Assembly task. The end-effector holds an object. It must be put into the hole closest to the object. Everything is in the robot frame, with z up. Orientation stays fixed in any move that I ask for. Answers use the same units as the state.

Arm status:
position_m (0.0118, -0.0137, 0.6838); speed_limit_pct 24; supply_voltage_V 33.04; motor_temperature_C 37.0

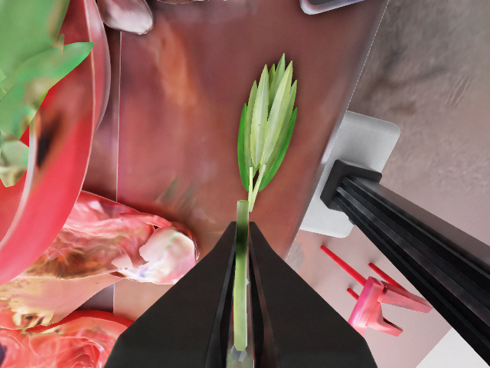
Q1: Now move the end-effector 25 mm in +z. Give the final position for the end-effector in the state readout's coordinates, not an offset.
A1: (0.0118, -0.0137, 0.7088)
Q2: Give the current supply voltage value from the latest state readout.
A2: 33.04 V
